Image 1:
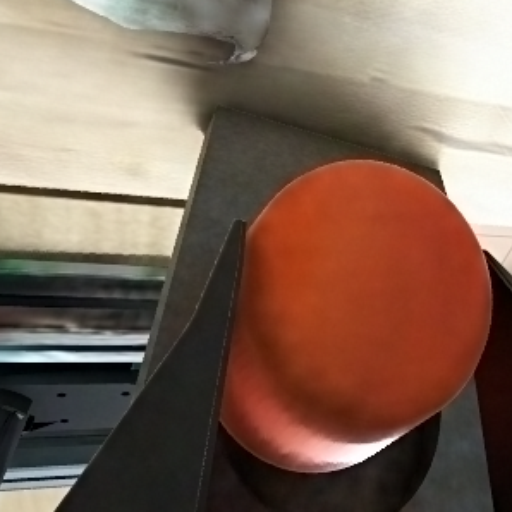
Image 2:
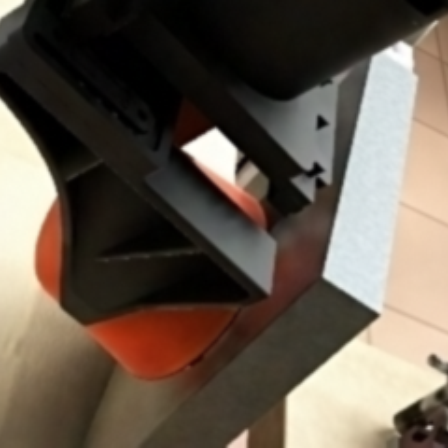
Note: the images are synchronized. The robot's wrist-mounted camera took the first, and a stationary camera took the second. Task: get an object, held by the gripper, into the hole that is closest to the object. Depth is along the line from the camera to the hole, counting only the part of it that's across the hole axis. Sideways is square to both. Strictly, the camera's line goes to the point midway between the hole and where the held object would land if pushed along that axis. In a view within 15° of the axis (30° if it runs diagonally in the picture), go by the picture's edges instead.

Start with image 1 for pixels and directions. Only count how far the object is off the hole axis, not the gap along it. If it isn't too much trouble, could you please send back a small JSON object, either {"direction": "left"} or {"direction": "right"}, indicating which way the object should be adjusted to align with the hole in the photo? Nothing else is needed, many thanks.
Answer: {"direction": "right"}
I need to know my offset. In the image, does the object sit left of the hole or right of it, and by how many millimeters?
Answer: Left of it, 12.0 mm
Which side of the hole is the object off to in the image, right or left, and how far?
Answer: Left, 12.0 mm
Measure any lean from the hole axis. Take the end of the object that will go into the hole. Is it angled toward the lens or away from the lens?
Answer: Away from the lens
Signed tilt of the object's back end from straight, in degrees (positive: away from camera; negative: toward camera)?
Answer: -17°
